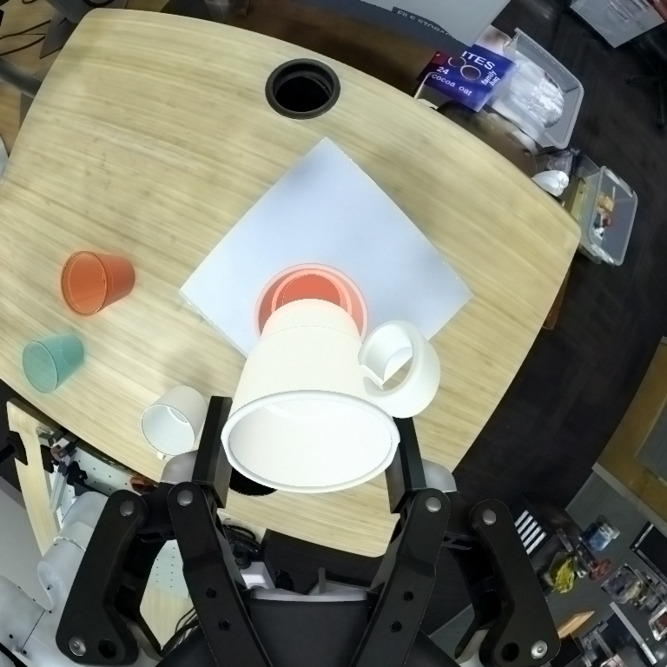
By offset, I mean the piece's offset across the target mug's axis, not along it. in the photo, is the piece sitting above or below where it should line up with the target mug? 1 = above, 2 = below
2
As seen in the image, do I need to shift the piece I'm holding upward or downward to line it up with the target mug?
upward
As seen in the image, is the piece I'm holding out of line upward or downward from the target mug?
downward
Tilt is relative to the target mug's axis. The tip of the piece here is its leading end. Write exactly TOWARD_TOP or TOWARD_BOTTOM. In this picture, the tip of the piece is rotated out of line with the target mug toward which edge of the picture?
TOWARD_TOP
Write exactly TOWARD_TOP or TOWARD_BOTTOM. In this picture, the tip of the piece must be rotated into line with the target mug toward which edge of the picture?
TOWARD_BOTTOM
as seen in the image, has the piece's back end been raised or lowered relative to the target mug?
it's been lowered.
